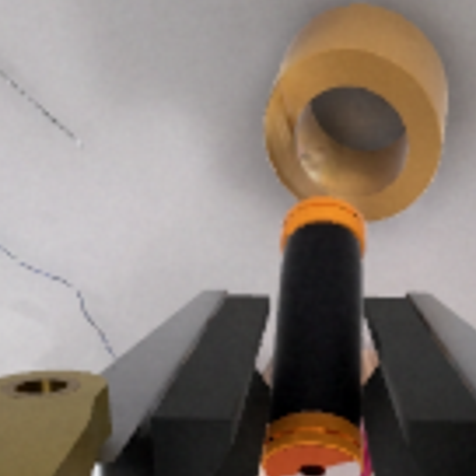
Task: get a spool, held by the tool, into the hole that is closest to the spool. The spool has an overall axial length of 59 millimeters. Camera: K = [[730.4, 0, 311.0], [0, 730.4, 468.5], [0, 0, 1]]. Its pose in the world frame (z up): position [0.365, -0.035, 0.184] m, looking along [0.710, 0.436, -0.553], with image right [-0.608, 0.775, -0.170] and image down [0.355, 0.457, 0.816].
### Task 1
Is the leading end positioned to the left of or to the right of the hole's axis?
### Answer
left

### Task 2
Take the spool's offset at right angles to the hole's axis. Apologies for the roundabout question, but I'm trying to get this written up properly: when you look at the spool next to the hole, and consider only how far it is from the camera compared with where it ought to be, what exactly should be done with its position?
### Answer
Move it farther from the camera

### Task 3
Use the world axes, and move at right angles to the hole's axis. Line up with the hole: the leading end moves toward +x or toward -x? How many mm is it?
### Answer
1.8 mm +x

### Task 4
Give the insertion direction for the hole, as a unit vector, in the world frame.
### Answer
[0.00, 0.00, -1.00]

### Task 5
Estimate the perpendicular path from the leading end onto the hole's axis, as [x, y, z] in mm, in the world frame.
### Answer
[1.8, 2.6, 0.0]

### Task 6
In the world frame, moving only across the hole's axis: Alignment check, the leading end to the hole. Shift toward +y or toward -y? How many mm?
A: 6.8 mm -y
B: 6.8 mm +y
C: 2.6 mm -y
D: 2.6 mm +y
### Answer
D

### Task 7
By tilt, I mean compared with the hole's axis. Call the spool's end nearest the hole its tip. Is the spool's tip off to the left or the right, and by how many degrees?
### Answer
The left, 8°

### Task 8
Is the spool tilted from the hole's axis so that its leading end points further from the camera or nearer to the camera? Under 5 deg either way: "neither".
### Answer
neither

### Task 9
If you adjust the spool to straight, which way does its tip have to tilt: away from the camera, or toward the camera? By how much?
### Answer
Away from the camera, 3 degrees

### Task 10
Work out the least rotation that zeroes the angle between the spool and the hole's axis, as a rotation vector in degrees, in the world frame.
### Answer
[9, 1, 0]

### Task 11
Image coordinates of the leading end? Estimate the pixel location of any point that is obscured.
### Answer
[323, 229]

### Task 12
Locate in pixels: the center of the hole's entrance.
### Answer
[351, 144]

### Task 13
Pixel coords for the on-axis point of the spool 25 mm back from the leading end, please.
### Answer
[319, 320]

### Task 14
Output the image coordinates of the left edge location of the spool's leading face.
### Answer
[282, 222]

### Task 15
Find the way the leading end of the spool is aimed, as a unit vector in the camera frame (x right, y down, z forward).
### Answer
[0.04, -0.87, 0.49]

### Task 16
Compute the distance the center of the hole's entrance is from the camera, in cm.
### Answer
19.3 cm

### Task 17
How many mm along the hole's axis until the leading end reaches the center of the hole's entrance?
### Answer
36.1 mm

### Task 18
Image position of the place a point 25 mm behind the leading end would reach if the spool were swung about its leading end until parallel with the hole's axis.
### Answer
[302, 311]

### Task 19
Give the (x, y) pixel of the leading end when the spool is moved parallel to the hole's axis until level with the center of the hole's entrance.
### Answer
[348, 132]
